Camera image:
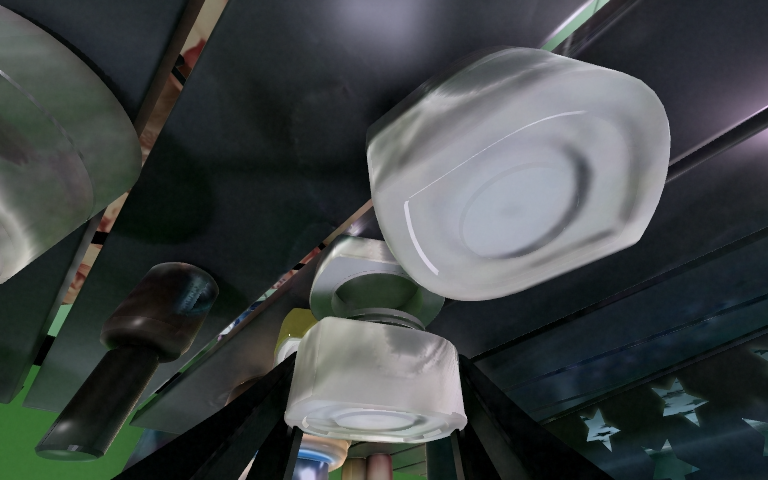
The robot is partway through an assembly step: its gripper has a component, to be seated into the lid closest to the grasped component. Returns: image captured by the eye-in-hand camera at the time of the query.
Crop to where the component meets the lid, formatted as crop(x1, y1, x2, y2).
crop(260, 210, 510, 460)
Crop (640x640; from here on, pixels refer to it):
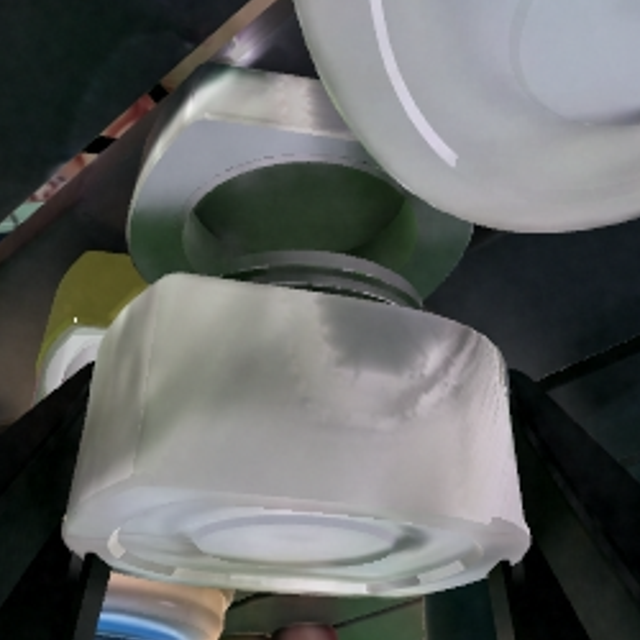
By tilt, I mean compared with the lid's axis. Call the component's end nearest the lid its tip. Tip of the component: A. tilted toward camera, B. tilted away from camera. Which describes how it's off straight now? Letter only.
A
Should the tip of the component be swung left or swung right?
It should be swung left.
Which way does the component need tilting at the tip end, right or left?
Left
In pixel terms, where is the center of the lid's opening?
(301, 243)
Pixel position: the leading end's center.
(301, 314)
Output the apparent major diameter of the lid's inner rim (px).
236
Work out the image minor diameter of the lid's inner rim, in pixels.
145
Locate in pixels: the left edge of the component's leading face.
(181, 312)
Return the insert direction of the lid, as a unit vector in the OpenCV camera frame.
[-0.05, -0.64, 0.77]
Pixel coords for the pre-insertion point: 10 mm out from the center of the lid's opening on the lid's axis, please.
(303, 298)
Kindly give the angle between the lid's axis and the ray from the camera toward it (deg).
53
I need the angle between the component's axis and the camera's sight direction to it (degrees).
64
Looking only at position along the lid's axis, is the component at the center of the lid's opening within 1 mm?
No
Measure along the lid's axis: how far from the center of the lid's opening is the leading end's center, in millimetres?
12.6 mm
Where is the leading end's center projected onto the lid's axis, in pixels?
(304, 313)
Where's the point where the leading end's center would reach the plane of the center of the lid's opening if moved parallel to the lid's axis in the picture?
(299, 244)
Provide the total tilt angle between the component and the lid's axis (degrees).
6
